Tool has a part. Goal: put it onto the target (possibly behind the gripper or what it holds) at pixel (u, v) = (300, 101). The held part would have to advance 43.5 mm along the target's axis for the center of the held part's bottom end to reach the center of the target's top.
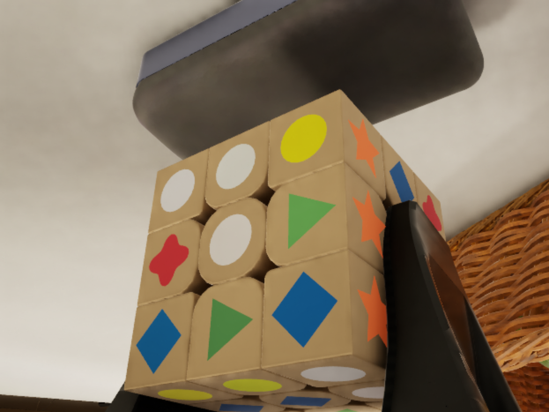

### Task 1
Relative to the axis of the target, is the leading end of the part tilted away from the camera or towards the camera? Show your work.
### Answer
Leading end at (303, 186)
50 mm back along its center line: (302, 373)
If it were straight, that would be at (313, 371)
The difference has a component of 2.3 px away from the camera
At about 1.22 px/mm, that's 2.3 / 1.22 = 1.9 mm
Its back end leans asin(1.9 / 50) = 2° that way, so its leading end points towards the camera
So: Towards
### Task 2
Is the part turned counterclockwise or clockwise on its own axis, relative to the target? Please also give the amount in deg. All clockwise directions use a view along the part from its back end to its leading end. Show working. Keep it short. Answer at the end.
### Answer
Across its leading end, its midline runs from (226, 213) to (398, 152)
Matched to the target, that would run from (221, 210) to (401, 157)
So it's rolled about 5° counterclockwise
So: 5° counterclockwise
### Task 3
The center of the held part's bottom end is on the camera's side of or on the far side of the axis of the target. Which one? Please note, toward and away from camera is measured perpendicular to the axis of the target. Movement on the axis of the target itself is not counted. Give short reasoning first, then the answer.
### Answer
Leading end at (303, 186), target at (300, 101)
Gap along the axis ≈ 43.5 mm
Pushed straight on, it lands at (297, 72)
Its miss has a component of 28.9 px towards the camera
Scale that way ≈ 2.23 px/mm
Offset = 28.9 / 2.23 = 13.0 mm
So: Camera's side
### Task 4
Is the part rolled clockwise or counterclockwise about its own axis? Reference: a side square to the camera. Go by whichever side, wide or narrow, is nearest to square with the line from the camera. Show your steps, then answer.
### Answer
Across its leading end, its midline runs from (226, 213) to (398, 152)
Square to the camera, that would run from (202, 186) to (406, 186)
So it's rolled about 34° counterclockwise
So: Counterclockwise
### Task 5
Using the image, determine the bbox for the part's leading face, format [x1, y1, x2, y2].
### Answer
[156, 87, 440, 248]
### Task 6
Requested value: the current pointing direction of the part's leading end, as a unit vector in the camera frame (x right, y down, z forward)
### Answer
[0.02, -0.87, 0.49]
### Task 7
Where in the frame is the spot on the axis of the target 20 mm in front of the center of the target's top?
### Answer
(302, 148)
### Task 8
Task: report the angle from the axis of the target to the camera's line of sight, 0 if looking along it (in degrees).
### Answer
47
